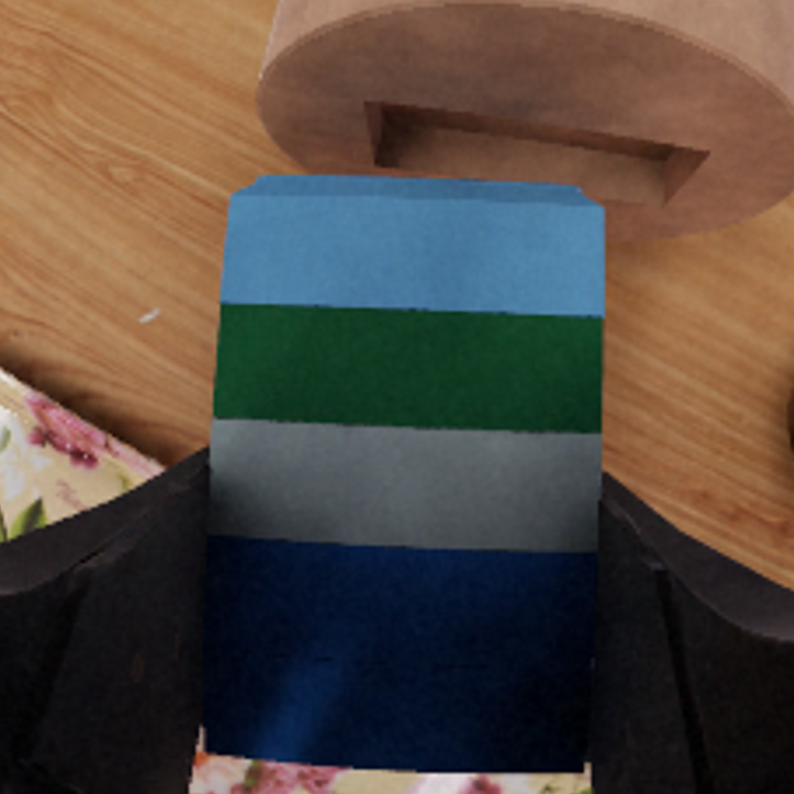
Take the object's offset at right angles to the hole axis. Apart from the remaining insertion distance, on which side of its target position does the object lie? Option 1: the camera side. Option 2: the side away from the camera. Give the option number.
1

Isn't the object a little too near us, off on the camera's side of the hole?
Yes

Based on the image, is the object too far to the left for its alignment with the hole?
Yes

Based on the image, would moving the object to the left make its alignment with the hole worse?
Yes

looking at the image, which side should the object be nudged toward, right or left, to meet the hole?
right

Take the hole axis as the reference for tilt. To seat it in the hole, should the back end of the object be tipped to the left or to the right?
left

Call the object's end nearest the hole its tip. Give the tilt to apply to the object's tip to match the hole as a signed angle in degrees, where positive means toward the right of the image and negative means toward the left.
+5°
